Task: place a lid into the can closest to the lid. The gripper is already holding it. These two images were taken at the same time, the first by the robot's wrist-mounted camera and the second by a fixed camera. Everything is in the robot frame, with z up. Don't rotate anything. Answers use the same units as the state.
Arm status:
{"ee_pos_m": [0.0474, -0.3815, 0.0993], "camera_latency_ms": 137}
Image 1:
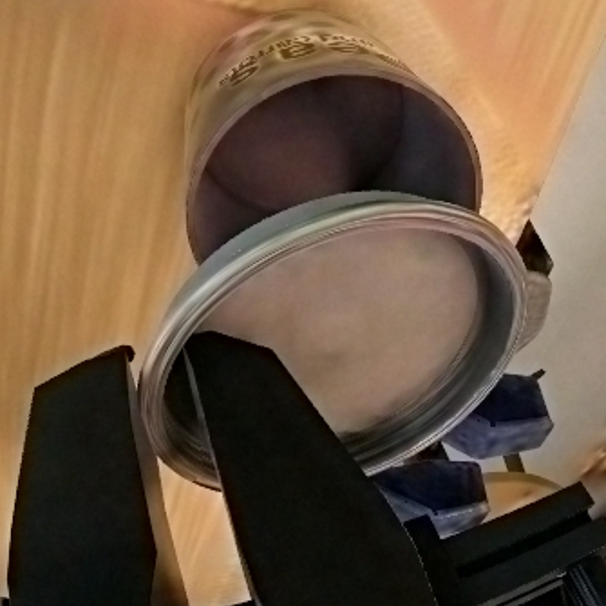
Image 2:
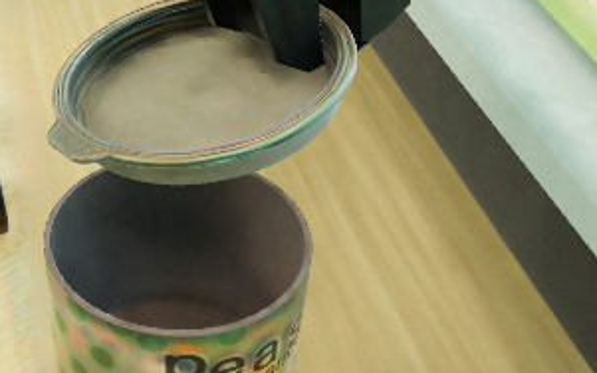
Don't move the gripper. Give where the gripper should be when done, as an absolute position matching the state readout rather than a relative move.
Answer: [0.0474, -0.3815, 0.0993]
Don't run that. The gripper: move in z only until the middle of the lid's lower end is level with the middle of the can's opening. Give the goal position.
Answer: [0.0474, -0.3815, 0.0655]
